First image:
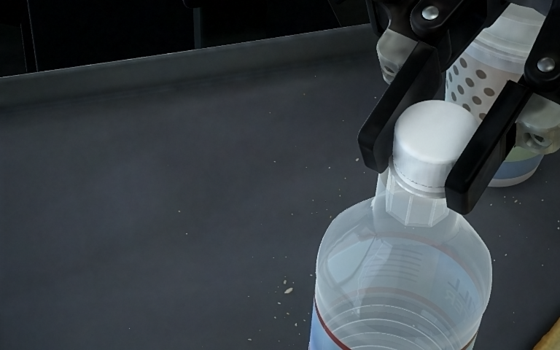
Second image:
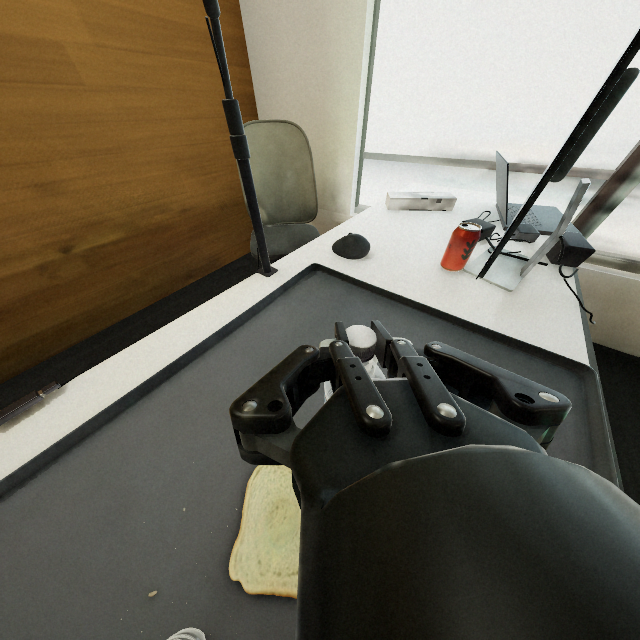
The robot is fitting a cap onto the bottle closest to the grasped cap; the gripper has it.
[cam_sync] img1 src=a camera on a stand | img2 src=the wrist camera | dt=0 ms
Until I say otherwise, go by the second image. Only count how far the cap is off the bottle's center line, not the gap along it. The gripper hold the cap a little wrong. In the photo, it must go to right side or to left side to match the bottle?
Right side
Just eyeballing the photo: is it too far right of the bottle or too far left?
It's too far left.
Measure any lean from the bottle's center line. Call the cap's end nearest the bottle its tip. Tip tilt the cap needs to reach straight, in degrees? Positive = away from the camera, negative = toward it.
+5.6°
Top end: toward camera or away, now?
away
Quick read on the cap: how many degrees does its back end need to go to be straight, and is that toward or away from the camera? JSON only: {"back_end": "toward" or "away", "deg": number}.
{"back_end": "toward", "deg": 5.6}
